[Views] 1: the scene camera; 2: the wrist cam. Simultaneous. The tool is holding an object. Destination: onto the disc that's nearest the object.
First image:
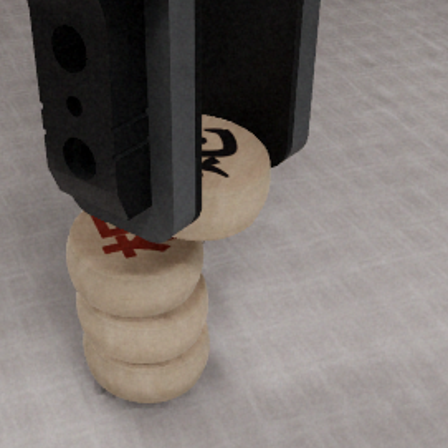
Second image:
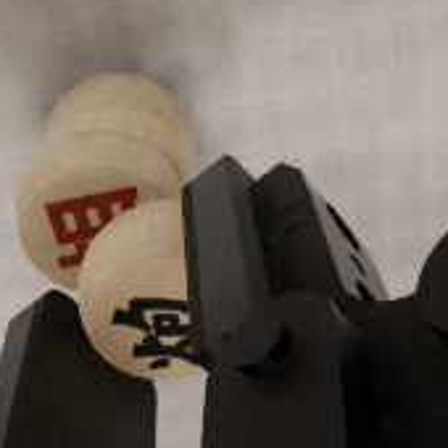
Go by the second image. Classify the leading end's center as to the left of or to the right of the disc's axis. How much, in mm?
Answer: right, 9.2 mm
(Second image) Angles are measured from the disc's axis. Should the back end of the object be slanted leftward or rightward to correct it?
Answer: It should be slanted leftward.
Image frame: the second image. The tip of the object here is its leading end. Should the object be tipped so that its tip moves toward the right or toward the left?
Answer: Its tip should move toward the right.
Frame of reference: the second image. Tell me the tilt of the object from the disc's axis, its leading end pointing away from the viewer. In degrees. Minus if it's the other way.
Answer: -0.2
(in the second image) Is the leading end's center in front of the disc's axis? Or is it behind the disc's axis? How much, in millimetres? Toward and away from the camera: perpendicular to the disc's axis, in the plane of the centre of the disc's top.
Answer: behind, 0.9 mm
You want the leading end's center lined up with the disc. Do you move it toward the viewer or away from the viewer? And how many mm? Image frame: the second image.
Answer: toward, 0.9 mm
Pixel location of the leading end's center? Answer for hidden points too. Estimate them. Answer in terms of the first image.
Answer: (189, 200)
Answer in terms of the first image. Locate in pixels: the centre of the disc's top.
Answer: (134, 230)
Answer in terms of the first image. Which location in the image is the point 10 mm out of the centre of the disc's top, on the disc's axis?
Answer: (135, 184)
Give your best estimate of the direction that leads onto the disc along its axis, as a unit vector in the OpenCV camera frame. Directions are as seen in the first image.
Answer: [0.04, 0.78, 0.62]
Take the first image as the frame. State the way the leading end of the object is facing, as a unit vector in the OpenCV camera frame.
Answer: [-0.03, 0.78, 0.62]
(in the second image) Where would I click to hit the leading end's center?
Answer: (167, 266)
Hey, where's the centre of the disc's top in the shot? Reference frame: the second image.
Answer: (100, 235)
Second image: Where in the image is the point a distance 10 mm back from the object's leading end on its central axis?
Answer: (176, 315)
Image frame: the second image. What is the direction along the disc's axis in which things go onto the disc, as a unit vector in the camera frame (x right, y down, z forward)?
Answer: [0.00, -0.61, 0.79]
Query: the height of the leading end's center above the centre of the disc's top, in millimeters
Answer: 6.3 mm
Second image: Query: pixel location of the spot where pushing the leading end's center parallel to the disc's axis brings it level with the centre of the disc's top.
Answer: (165, 239)
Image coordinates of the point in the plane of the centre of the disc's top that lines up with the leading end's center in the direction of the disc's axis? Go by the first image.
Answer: (187, 229)
